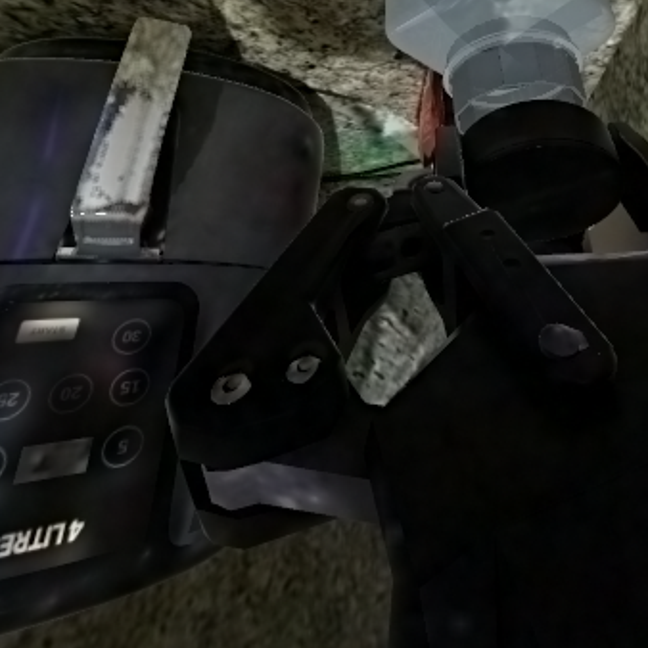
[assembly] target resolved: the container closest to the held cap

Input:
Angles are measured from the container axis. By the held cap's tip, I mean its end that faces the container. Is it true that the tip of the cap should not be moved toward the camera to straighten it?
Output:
No

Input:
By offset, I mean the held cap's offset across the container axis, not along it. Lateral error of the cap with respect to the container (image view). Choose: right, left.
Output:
Right

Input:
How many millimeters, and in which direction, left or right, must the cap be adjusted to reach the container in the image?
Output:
2 mm, left
